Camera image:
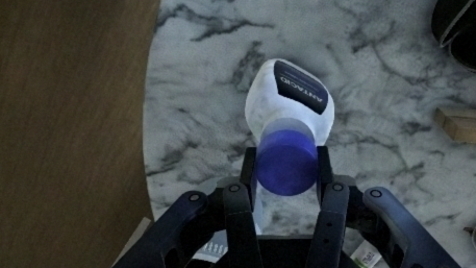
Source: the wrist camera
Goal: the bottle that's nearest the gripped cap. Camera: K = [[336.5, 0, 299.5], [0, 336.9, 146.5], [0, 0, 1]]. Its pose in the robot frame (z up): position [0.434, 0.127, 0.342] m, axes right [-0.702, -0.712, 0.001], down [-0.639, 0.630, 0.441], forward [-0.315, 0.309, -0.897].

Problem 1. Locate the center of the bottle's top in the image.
[287, 143]
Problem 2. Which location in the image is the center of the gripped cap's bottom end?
[287, 157]
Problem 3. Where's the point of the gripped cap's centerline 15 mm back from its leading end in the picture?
[287, 171]
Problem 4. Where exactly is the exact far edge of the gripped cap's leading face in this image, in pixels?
[285, 182]
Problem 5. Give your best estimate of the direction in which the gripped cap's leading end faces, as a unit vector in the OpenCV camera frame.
[-0.02, -0.52, 0.85]
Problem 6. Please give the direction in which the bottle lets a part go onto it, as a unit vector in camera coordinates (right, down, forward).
[0.00, -0.44, 0.90]
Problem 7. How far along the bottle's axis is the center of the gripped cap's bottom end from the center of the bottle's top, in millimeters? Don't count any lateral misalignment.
7.1 mm
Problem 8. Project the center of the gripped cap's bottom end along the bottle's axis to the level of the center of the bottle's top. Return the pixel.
[287, 152]
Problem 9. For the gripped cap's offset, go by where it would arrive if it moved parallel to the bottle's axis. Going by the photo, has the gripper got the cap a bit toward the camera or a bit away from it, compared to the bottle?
A bit away from the camera, 6.1 mm.
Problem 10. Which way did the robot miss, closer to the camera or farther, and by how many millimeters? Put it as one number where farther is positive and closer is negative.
+6.1 mm
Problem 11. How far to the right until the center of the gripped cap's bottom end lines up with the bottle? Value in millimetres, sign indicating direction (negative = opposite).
-0.6
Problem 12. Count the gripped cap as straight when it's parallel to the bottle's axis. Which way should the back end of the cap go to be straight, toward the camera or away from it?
Toward the camera, by 5°.
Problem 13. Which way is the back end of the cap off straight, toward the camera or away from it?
Away from the camera, by 5°.
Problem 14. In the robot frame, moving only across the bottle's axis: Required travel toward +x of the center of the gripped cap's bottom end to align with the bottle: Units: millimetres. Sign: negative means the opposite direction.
4.5
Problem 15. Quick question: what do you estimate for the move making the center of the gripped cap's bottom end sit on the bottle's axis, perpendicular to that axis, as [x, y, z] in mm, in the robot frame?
[4.5, -4.2, 0.0]
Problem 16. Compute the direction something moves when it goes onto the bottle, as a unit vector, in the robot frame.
[0.00, 0.00, -1.00]
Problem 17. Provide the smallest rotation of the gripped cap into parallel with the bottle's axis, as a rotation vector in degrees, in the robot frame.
[3, 4, 0]
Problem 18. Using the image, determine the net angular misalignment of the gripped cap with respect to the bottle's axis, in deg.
5°
